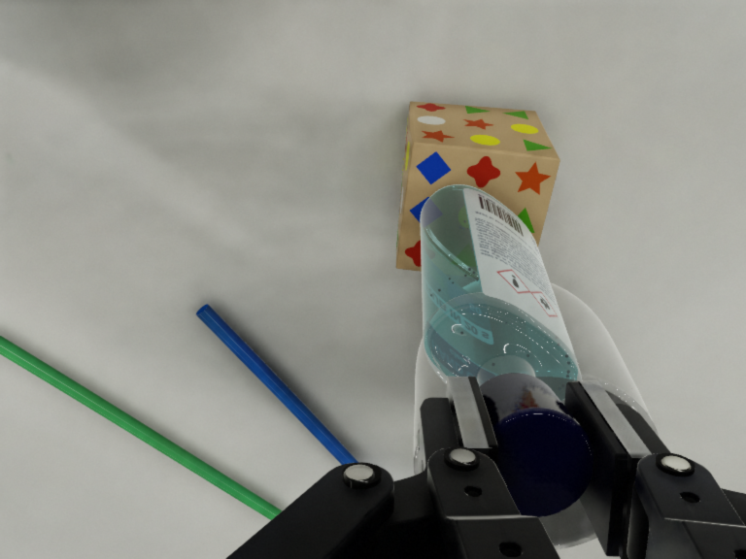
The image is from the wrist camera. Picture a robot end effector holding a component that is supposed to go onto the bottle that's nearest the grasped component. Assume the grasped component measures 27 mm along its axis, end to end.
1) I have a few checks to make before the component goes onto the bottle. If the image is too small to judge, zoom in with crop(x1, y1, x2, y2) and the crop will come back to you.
crop(370, 299, 630, 559)
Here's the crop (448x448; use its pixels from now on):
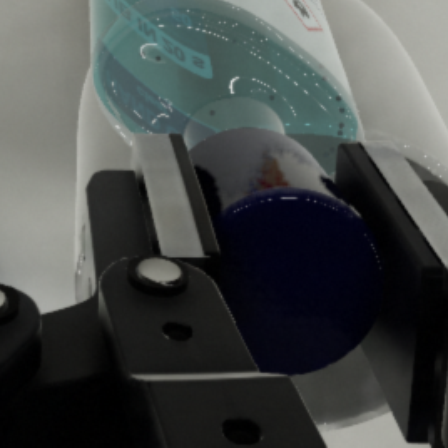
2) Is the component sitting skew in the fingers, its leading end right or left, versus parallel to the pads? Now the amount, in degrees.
0°
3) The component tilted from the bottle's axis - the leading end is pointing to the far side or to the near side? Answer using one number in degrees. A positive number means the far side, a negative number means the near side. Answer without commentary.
19
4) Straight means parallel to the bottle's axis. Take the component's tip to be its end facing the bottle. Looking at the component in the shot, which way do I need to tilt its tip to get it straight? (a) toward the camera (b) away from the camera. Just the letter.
a
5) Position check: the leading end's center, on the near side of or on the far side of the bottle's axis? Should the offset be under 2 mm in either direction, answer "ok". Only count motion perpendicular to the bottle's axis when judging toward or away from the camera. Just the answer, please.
ok
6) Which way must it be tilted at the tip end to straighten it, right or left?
right
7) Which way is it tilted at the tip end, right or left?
left
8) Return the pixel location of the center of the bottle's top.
[234, 137]
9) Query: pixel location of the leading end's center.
[245, 206]
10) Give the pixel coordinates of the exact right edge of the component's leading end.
[327, 189]
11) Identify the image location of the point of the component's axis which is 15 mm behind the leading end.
[267, 248]
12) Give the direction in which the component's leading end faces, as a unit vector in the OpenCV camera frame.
[0.01, -0.17, 0.99]
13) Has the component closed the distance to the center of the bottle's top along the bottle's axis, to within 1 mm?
no
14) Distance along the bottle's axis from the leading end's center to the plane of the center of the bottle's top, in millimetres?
16 mm
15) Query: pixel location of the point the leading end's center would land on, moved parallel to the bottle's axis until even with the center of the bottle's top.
[232, 136]
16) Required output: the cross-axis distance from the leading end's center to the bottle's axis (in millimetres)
0
